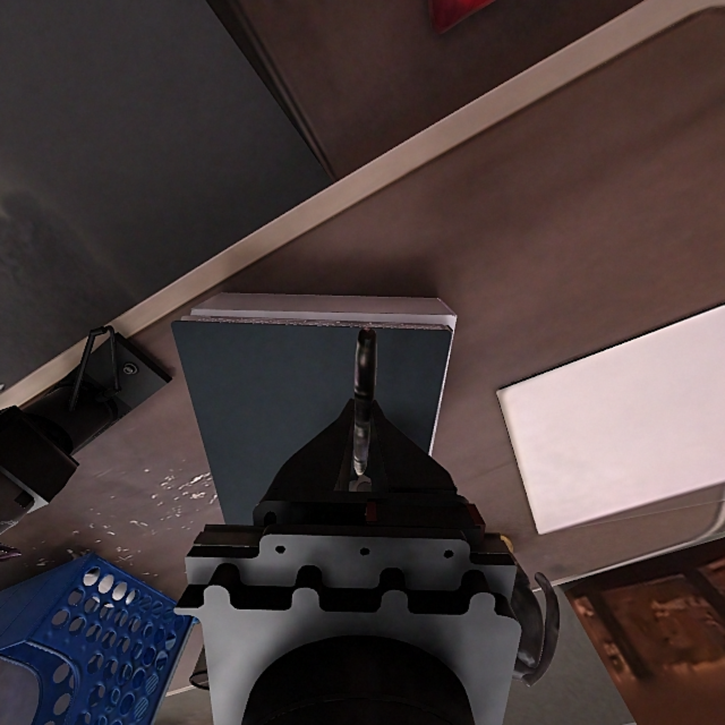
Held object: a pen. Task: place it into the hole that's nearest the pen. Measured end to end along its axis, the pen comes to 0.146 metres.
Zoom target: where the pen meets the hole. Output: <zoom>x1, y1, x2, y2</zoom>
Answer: <zoom>320, 410, 440, 530</zoom>
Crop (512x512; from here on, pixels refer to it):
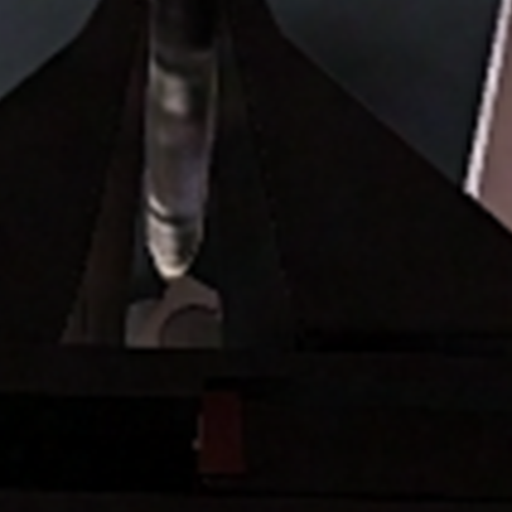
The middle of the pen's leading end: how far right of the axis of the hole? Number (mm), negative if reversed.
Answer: -5.7
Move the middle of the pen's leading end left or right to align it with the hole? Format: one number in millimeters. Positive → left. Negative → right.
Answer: -5.7
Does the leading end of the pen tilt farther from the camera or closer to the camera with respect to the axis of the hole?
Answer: farther
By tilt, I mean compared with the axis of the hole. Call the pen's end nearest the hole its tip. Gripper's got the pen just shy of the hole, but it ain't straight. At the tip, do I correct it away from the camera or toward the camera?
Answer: Toward
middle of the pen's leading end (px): (172, 271)
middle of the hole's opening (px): (196, 342)
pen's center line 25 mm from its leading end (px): (175, 212)
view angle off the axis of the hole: 24 degrees
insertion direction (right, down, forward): [-0.03, 0.75, 0.66]
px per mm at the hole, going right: 4.9
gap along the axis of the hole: 32.2 mm
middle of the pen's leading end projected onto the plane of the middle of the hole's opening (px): (168, 349)
